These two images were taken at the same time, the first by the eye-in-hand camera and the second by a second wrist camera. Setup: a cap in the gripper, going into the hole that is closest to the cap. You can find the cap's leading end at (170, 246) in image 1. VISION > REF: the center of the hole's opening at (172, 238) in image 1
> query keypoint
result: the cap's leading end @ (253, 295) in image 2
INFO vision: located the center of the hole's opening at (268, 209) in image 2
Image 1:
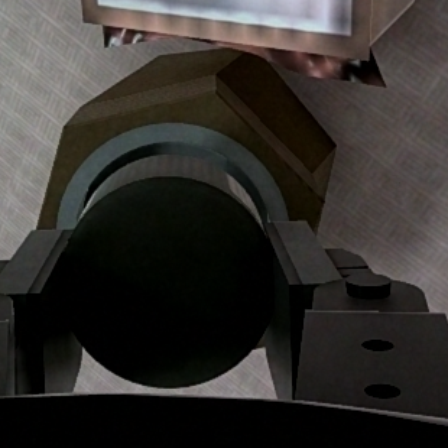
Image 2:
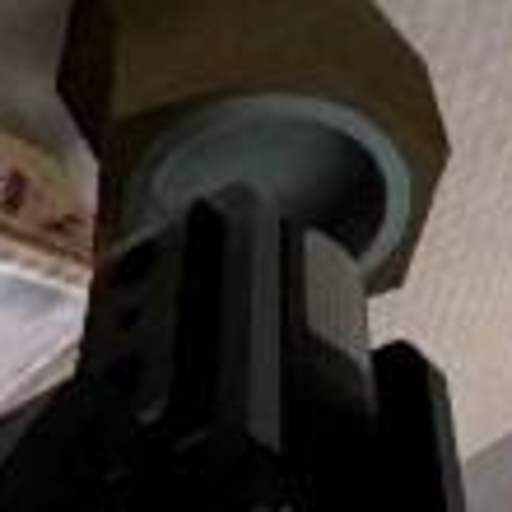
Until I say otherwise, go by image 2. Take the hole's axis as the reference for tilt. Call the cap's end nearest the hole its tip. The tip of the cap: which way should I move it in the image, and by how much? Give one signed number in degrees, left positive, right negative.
4°
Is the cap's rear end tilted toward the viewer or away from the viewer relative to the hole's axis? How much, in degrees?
1° away
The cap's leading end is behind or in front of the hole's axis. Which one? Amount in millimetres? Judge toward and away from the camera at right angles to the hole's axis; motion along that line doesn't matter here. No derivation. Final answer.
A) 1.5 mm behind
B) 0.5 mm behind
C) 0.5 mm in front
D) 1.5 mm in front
A
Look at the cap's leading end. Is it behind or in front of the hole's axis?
behind
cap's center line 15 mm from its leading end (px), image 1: (169, 270)
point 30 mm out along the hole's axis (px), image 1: (164, 298)
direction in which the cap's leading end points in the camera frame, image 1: [0.03, -0.10, 0.99]
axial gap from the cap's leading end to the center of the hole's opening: 15.2 mm
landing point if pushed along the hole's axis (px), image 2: (248, 218)
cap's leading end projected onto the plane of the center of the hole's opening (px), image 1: (174, 220)
